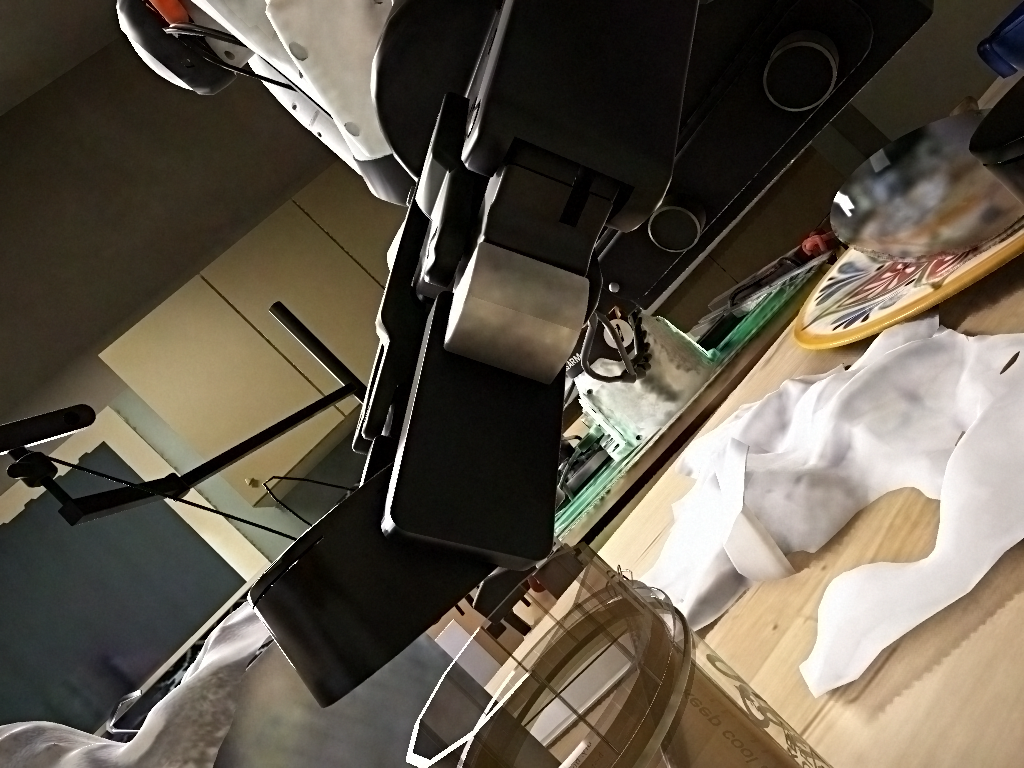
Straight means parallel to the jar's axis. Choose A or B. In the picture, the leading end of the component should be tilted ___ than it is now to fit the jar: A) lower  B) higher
B
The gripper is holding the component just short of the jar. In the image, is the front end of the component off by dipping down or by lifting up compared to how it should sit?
down
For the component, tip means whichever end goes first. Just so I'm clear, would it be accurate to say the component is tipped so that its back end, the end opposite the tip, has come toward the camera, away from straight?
No
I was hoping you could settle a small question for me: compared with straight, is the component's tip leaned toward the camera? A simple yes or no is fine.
Yes
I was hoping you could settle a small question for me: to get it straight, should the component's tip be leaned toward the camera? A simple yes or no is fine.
No
